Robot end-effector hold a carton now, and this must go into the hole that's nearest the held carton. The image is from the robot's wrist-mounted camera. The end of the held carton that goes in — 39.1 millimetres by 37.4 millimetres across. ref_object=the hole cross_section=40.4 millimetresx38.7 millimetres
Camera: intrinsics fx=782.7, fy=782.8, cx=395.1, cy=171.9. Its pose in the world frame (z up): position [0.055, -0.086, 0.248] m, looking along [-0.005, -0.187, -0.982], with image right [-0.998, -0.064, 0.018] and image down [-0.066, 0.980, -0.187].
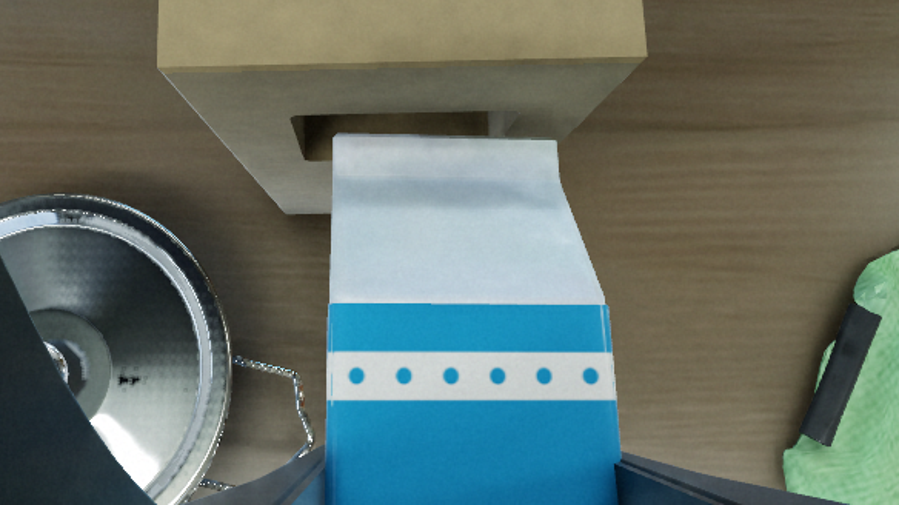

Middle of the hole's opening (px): (400, 139)
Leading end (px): (445, 135)
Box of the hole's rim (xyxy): [284, 109, 521, 161]
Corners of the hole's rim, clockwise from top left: (284, 115), (521, 109), (490, 156), (305, 161)
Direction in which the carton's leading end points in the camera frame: [-0.01, -0.96, 0.26]
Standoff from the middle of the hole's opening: 3.8 mm
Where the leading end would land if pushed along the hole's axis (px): (444, 113)
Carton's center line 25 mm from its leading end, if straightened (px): (451, 283)
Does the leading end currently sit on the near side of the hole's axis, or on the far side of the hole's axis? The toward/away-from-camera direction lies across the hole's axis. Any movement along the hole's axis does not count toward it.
Near side
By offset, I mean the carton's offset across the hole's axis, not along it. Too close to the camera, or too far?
Too close.
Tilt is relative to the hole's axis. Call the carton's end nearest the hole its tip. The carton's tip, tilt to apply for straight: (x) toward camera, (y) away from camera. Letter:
x
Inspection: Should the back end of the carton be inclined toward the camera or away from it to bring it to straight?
The back end should be inclined 5° away from the camera.
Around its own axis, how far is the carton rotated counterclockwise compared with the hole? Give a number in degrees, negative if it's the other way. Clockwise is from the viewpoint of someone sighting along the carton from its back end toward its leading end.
-3
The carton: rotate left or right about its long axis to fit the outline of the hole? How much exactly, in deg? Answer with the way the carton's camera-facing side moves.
3° left
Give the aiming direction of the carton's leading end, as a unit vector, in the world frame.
[0.07, -0.99, -0.08]
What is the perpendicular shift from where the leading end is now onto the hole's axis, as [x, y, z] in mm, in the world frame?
[7.0, 0.7, -18.2]
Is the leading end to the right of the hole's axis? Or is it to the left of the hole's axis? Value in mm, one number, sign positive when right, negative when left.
8.1
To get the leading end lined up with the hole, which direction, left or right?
Left
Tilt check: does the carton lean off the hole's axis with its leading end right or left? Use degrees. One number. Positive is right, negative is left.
1
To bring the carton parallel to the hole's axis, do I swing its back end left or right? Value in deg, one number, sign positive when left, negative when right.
-1
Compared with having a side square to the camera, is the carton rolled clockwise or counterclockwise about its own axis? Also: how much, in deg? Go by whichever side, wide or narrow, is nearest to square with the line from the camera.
8° clockwise
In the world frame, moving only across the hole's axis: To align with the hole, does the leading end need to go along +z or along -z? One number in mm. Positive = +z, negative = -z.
-18.2
